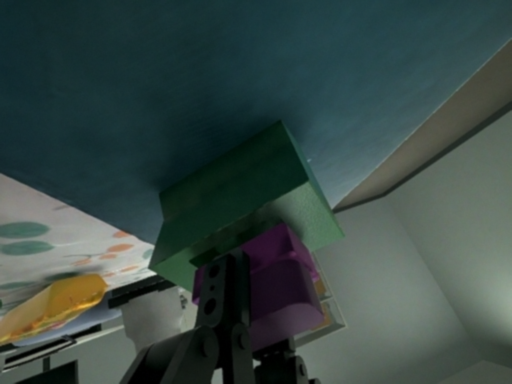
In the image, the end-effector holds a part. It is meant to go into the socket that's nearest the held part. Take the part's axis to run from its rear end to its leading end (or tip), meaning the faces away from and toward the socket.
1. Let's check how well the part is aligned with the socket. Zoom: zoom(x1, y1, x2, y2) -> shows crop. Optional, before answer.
zoom(130, 174, 340, 384)
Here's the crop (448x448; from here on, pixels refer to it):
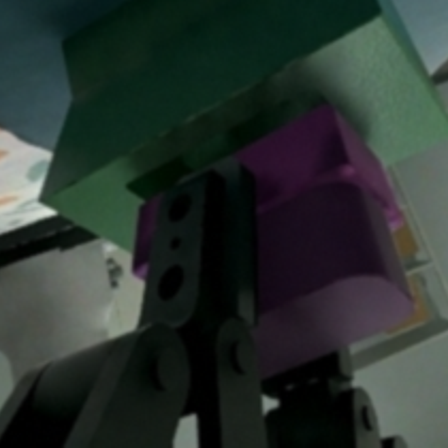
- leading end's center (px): [260, 186]
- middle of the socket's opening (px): [247, 169]
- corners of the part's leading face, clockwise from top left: [135, 207], [328, 100], [384, 164], [207, 252]
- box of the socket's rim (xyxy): [121, 84, 372, 234]
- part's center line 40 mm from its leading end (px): [278, 339]
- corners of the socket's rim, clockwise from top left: [121, 185], [313, 84], [372, 153], [196, 234]
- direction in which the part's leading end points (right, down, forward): [-0.11, -0.59, 0.80]
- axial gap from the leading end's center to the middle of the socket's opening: 6.6 mm
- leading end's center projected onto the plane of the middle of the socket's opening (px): [258, 166]
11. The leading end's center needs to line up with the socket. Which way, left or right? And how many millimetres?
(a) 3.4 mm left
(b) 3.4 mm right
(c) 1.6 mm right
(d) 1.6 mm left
a
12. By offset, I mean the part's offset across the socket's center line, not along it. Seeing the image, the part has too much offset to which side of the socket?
The right
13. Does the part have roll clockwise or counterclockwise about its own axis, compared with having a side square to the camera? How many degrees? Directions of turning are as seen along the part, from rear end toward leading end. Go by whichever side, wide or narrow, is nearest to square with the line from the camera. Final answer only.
counterclockwise, 30°
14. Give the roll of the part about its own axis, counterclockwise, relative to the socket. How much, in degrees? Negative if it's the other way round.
0
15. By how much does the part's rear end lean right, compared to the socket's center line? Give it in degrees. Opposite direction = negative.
2
